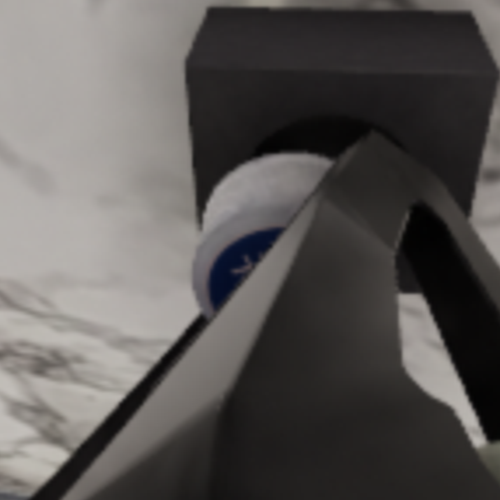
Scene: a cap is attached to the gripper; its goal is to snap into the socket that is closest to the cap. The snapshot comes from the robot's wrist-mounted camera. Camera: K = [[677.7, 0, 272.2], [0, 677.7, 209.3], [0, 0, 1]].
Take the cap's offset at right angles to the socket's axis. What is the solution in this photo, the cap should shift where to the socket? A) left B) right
B
